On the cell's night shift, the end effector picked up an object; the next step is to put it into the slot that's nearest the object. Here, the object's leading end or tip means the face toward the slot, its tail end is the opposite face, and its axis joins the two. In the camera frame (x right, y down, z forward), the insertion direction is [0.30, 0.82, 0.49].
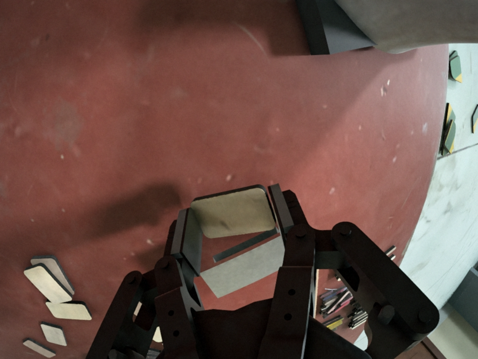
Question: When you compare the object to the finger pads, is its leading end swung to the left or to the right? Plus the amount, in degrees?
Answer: 3° right

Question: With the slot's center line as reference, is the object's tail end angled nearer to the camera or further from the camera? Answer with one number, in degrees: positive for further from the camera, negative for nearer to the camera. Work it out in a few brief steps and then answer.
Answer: If it were straight, the object would be seen about 49° from end-on
It's seen about 58° from end-on
Its tail end leans 58 - 49 = 9° further from the camera, so its leading end points nearer to the camera
Answer: 9

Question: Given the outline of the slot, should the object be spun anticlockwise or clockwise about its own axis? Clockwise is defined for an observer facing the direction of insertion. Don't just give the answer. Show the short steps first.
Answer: Across its leading end, its midline runs from [208, 236] to [275, 226]
Matched to the slot, that would run from [207, 247] to [273, 217]
So it's rolled about 29° clockwise
Answer: Anticlockwise

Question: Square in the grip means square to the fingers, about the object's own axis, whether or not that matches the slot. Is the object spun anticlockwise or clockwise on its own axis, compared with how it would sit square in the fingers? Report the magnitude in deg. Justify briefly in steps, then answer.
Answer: Across its leading end, its midline runs from [208, 236] to [275, 226]
Square in the fingers, that would run from [206, 242] to [275, 221]
So it's rolled about 15° clockwise
Answer: 15° clockwise

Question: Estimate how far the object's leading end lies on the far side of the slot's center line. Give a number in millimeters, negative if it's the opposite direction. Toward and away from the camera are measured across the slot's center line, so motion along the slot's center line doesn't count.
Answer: -7.2

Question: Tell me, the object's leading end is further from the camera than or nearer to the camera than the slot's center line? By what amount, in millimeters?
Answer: 7.2 mm nearer
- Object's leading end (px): [240, 232]
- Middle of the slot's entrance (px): [246, 244]
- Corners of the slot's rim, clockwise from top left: [212, 256], [275, 226], [279, 232], [214, 262]
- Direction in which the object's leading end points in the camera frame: [0.34, 0.88, 0.35]
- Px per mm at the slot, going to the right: 1.4
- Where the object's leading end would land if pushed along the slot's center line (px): [248, 251]
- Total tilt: 9°
